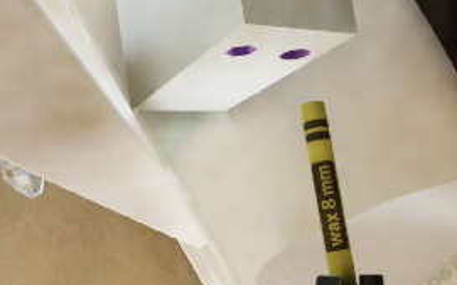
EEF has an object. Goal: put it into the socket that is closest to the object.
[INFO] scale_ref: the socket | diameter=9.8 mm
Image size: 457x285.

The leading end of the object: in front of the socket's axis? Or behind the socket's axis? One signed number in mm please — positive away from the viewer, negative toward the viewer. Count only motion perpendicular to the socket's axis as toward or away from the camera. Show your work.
Leading end at (312, 104), socket at (295, 54)
Gap along the axis ≈ 16.9 mm
Pushed straight in, it lands at (303, 53)
Its miss has a component of 0.6 px away from the viewer
Scale that way ≈ 0.95 px/mm
Offset = 0.6 / 0.95 = 0.6 mm
=> +0.6
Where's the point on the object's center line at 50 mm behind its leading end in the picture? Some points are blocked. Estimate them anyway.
(339, 258)
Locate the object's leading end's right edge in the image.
(324, 102)
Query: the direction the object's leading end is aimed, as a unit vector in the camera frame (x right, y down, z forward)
[-0.17, -0.97, 0.17]
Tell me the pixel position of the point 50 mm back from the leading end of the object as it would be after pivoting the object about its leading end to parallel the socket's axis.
(337, 259)
